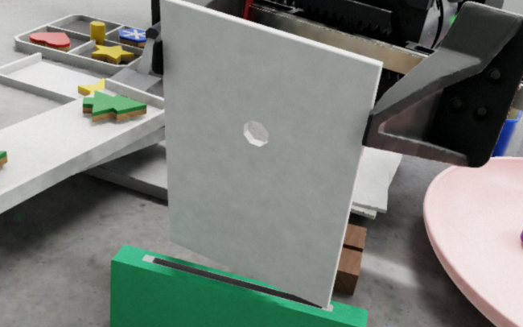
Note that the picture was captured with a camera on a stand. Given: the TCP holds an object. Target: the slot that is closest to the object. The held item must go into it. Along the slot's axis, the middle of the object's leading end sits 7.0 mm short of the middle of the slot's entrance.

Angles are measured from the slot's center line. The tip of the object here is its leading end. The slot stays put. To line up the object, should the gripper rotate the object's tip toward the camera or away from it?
Rotate the tip 8° toward the camera.

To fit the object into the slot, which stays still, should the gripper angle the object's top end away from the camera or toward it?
Angle the top end 8 degrees away from the camera.

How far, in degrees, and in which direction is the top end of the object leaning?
3° to the left

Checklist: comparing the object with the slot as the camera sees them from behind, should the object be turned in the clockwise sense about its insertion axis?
No

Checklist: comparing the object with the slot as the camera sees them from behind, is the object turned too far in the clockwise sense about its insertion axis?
Yes

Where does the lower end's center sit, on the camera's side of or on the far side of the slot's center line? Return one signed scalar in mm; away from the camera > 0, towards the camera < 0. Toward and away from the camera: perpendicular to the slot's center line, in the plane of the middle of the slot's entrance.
-1.0

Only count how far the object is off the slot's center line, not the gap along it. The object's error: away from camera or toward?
Toward the camera.
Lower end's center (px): [246, 272]
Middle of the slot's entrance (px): [237, 282]
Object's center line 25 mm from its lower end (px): [250, 226]
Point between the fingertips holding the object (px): [251, 99]
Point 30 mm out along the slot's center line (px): [246, 222]
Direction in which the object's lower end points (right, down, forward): [-0.11, 0.76, 0.64]
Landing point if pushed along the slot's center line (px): [244, 285]
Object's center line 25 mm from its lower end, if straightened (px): [255, 221]
